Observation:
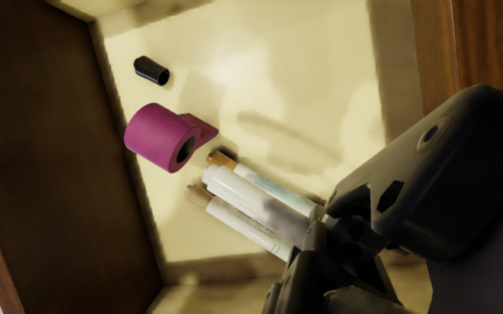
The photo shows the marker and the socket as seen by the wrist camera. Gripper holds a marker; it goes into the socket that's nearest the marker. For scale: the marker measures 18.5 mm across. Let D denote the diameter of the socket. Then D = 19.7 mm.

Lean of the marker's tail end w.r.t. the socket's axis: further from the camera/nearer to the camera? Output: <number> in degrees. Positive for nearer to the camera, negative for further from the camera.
+9

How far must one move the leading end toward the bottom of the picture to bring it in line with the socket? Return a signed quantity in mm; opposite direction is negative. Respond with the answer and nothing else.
-5.3

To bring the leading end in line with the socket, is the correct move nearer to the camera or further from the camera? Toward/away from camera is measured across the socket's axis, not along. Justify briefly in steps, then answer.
Leading end at (203, 170), socket at (185, 150)
Gap along the axis ≈ 19.8 mm
Pushed straight in, it lands at (177, 154)
Its miss has a component of 4.7 px nearer to the camera
Scale that way ≈ 0.52 px/mm
Offset = 4.7 / 0.52 = 9.0 mm
=> further
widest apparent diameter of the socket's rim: 29 px
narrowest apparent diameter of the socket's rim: 10 px
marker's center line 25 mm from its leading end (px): (236, 190)
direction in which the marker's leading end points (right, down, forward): [-0.85, -0.49, 0.22]
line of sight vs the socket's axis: 71 deg
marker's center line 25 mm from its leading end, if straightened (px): (237, 189)
